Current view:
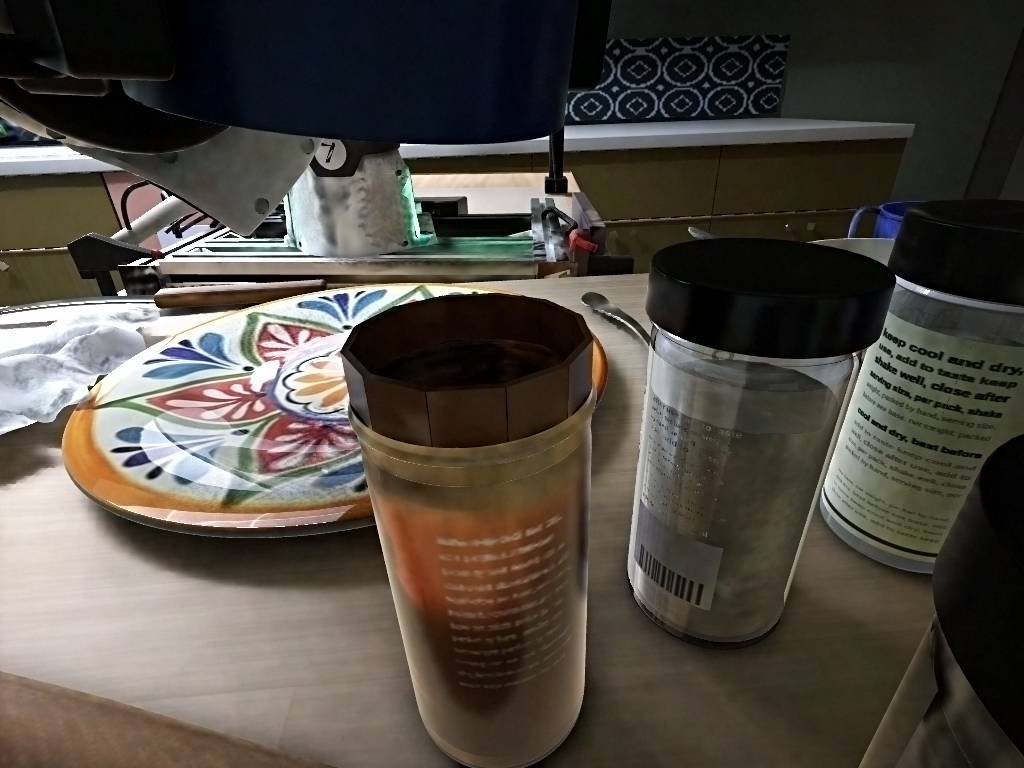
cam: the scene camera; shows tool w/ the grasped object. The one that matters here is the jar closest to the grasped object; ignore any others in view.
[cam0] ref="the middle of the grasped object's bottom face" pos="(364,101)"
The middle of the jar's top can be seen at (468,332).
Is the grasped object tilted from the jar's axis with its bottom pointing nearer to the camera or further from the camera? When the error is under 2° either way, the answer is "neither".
further

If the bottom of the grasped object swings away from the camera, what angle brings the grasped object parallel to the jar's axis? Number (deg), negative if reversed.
-7

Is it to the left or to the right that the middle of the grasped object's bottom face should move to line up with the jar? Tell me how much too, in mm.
right, 11 mm

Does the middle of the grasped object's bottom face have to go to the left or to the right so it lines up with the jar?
right

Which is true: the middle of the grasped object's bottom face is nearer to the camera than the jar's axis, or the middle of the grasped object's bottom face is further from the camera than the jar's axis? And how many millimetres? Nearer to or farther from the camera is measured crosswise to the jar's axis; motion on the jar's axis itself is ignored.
nearer, 10 mm

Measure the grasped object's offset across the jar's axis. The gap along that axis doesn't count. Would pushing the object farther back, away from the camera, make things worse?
No

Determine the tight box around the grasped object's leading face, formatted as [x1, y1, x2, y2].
[124, 72, 562, 145]

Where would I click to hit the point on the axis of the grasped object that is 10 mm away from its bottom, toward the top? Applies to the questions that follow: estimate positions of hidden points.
(360,3)

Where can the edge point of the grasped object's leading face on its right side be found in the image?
(557,119)

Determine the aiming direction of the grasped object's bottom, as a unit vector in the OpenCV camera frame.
[-0.10, 0.82, 0.56]

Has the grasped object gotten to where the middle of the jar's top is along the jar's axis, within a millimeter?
no

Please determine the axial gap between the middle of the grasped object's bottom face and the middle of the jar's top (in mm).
36 mm

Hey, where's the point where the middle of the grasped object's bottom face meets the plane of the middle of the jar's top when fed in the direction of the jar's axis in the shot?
(402,363)
